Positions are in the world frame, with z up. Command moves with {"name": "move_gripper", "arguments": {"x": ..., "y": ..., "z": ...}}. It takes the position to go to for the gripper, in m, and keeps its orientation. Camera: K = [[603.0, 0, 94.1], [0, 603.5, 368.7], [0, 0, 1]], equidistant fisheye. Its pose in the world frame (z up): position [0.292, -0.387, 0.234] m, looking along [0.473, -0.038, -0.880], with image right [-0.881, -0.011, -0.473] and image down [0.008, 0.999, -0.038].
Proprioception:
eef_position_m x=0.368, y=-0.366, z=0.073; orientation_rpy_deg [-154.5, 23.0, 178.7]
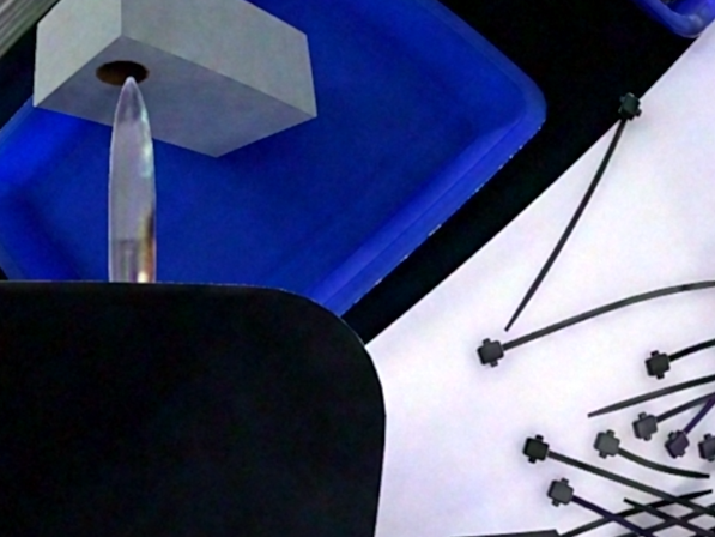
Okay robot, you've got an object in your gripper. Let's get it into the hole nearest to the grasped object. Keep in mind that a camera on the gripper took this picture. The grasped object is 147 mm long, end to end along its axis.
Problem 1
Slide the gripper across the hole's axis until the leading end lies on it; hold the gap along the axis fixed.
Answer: {"name": "move_gripper", "arguments": {"x": 0.371, "y": -0.366, "z": 0.072}}
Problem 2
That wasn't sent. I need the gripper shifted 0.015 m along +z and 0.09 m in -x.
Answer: {"name": "move_gripper", "arguments": {"x": 0.278, "y": -0.366, "z": 0.088}}
